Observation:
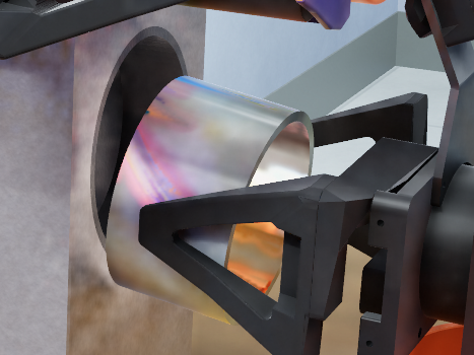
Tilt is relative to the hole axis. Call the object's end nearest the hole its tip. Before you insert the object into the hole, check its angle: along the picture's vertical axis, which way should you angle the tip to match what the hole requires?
Down

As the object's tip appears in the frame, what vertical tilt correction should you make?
Tip tilted down

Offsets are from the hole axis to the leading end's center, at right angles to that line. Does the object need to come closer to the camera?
Yes.

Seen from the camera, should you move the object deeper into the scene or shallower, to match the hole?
Shallower

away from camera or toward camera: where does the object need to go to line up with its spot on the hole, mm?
toward camera, 1.5 mm

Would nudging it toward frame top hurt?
No

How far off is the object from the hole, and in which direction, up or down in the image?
12.7 mm down

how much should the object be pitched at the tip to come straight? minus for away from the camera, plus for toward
-2.9°
